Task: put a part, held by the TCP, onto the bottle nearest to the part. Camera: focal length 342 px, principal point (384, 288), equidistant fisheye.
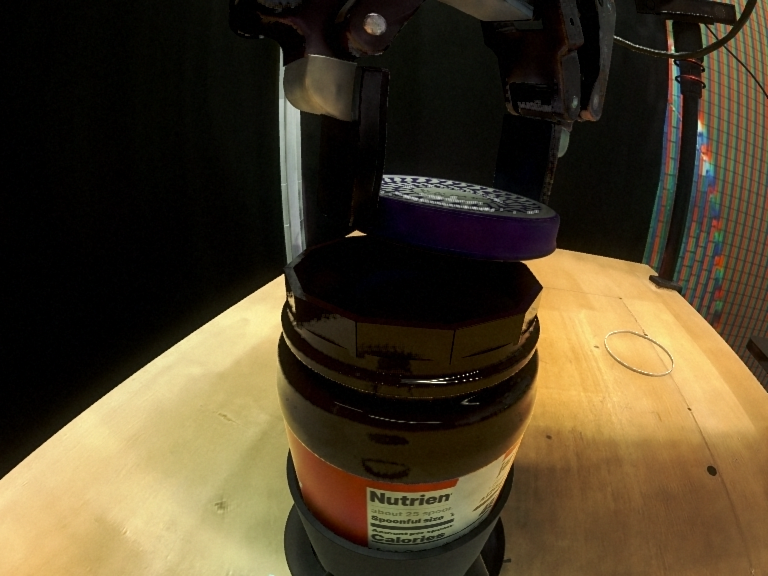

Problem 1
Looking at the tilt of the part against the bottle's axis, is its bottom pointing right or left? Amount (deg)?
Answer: 4° left
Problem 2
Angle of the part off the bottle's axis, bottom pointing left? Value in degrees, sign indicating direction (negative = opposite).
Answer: 4
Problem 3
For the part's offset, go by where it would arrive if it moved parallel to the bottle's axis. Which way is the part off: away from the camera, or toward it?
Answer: away
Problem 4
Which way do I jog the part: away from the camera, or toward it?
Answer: toward
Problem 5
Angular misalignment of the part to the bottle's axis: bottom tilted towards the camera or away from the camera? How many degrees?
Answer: 1° away
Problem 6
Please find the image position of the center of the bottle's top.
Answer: (414, 264)
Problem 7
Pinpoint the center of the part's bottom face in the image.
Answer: (448, 221)
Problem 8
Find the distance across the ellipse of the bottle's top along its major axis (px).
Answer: 258
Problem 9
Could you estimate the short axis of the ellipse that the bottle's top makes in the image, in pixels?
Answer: 94
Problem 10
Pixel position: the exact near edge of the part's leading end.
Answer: (451, 256)
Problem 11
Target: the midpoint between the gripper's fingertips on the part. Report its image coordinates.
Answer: (445, 233)
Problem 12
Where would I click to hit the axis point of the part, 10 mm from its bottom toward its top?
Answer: (452, 189)
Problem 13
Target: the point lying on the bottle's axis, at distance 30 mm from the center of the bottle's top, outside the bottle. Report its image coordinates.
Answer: (420, 134)
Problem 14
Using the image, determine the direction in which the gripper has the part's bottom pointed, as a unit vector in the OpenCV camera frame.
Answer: [-0.10, 0.90, 0.43]
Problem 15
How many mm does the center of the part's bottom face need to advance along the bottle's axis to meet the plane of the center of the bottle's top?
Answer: 5.1 mm
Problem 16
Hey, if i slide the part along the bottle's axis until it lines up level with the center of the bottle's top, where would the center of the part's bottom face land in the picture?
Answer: (446, 237)
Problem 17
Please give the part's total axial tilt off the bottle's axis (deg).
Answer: 4
